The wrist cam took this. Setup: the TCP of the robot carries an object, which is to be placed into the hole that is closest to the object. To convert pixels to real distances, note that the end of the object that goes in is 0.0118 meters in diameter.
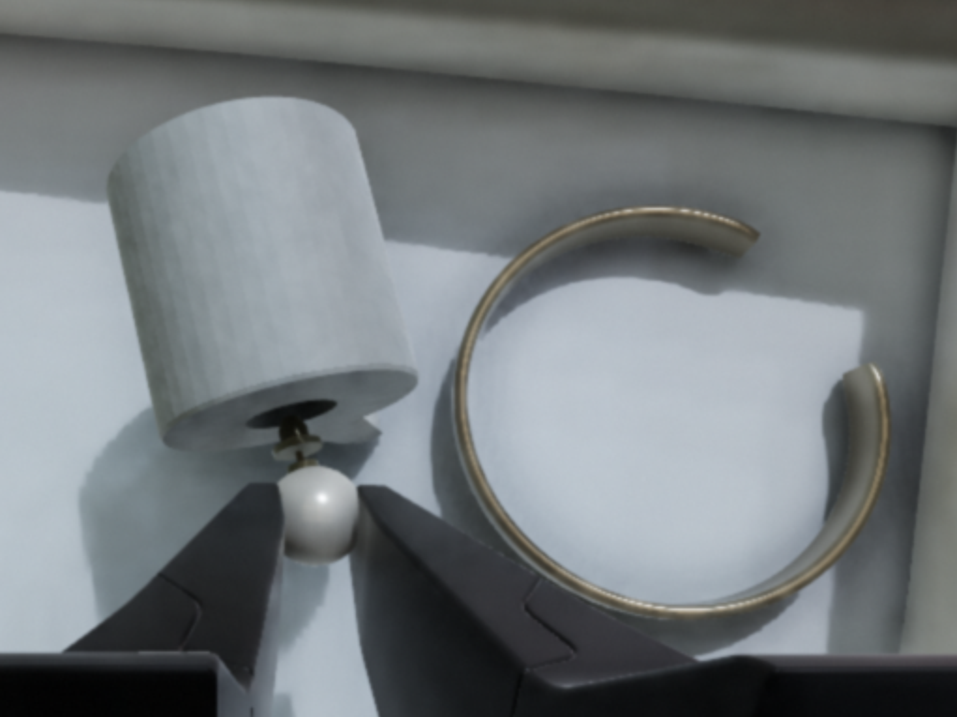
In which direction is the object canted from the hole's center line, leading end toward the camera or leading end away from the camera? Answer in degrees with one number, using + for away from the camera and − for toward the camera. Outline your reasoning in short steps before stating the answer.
If it were straight, the object would be seen about 78° from end-on
It's seen about 72° from end-on
Its tail end leans 78 - 72 = 6° toward the camera, so its leading end points away from the camera
Answer: 6
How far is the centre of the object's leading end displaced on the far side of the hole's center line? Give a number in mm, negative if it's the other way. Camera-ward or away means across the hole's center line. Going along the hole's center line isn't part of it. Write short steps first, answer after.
Leading end at (289, 417), hole at (291, 414)
Gap along the axis ≈ 0.3 mm
Pushed straight in, it lands at (288, 414)
Its miss has a component of 0.7 px toward the camera
Scale that way ≈ 1.56 px/mm
Offset = 0.7 / 1.56 = 0.4 mm
Answer: -0.4
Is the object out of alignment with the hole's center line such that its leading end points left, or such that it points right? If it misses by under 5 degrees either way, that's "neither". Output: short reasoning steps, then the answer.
Leading end at (289, 417)
20 mm back along its center line: (327, 560)
If it were straight, that would be at (324, 562)
The difference has a component of 3.0 px right
At about 7.73 px/mm, that's 3.0 / 7.73 = 0.4 mm
Its tail end leans asin(0.4 / 20) = 1° that way, so its leading end points left
Answer: neither
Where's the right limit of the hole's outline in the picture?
(337, 403)
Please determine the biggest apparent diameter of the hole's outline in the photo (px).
94 px
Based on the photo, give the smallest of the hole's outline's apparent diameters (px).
20 px
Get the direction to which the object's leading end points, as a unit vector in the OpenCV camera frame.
[-0.24, -0.94, 0.25]
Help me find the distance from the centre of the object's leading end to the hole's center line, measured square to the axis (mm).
0.6 mm
